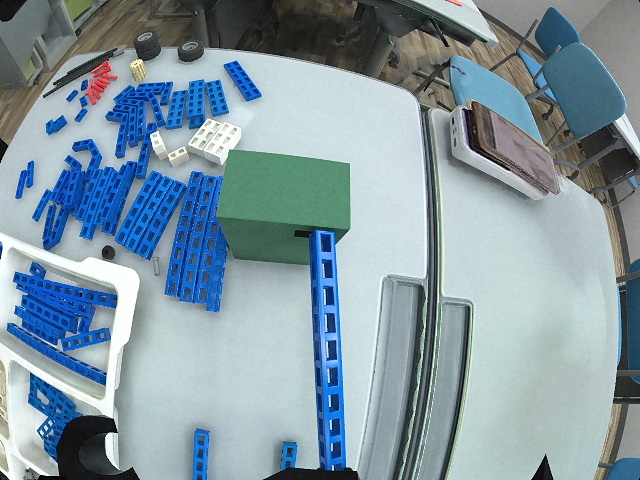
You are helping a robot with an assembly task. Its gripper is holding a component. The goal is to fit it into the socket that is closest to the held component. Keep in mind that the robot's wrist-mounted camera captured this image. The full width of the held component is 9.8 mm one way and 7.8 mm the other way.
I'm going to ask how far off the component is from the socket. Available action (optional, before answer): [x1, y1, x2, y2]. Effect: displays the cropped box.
[270, 200, 370, 300]
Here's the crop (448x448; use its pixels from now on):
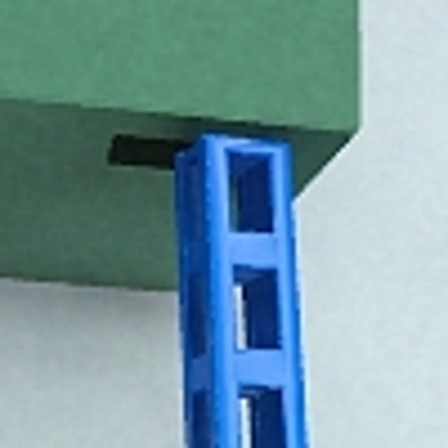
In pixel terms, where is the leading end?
(231, 149)
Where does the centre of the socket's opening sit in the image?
(164, 154)
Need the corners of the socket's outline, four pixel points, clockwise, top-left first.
(113, 134), (229, 145), (210, 173), (103, 163)
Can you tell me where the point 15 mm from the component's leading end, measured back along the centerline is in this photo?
(238, 292)
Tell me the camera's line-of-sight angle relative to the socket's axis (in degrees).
72
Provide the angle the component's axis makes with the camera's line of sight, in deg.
71
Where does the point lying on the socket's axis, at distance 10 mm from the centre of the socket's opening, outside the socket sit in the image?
(159, 245)
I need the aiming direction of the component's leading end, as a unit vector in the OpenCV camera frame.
[-0.05, -0.95, 0.30]
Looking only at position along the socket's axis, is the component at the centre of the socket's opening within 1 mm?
yes
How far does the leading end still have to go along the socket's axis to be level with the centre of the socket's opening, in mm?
0.9 mm
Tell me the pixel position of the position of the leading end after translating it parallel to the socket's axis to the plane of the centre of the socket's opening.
(231, 140)
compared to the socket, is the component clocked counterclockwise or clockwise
clockwise
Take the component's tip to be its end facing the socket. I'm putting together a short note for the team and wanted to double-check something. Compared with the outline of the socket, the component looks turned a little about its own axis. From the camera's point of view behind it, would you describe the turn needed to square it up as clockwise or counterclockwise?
Counterclockwise
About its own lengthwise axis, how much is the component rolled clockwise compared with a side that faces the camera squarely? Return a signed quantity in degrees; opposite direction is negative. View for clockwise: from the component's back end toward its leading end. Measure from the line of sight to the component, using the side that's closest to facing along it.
27
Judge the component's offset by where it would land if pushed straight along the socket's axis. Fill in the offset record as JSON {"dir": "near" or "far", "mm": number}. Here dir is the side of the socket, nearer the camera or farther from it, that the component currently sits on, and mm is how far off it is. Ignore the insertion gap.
{"dir": "near", "mm": 5.6}
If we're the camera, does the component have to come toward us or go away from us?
away from us
